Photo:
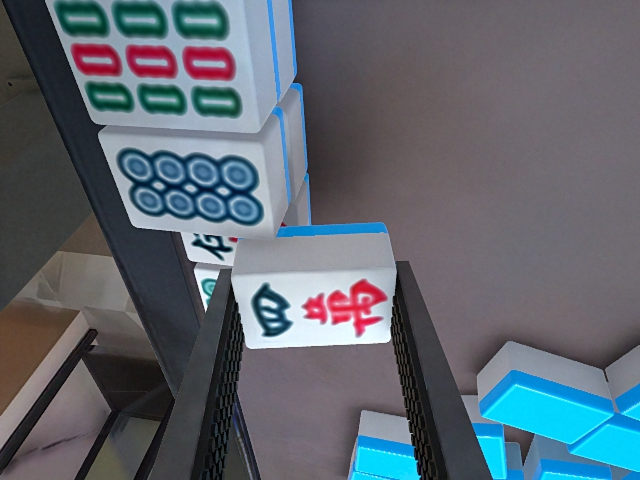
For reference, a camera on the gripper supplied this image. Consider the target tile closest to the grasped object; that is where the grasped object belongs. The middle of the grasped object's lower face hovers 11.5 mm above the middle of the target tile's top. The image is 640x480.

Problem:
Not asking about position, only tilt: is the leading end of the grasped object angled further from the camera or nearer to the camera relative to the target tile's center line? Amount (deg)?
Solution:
Further, 6°
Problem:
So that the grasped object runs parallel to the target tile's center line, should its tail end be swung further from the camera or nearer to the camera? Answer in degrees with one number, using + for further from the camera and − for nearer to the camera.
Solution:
+6
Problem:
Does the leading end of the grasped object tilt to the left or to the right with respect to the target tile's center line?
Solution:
Left
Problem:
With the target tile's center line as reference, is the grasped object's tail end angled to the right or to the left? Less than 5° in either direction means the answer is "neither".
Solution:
Right
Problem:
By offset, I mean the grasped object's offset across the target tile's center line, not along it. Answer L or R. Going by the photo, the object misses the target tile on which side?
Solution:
R
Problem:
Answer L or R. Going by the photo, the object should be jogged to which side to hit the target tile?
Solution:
L
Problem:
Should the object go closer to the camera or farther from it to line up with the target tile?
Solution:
Farther
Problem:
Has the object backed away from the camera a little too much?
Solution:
No
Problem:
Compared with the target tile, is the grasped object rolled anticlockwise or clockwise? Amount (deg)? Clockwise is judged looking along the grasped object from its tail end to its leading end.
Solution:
Anticlockwise, 1°
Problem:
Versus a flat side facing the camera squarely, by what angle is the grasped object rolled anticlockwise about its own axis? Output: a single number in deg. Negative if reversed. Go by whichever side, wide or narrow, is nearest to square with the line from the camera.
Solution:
+2
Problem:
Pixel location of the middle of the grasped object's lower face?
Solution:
x=314, y=261
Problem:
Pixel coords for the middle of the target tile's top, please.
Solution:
x=237, y=236
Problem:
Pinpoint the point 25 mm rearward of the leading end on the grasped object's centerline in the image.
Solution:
x=316, y=311
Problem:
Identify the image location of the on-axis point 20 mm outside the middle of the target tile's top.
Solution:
x=219, y=270
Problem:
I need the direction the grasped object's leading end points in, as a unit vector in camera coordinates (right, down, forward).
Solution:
[-0.02, -0.63, 0.77]
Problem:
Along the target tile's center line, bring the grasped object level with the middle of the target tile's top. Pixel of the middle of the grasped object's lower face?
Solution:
x=320, y=241
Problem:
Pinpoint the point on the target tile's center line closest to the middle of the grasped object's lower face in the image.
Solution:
x=227, y=255
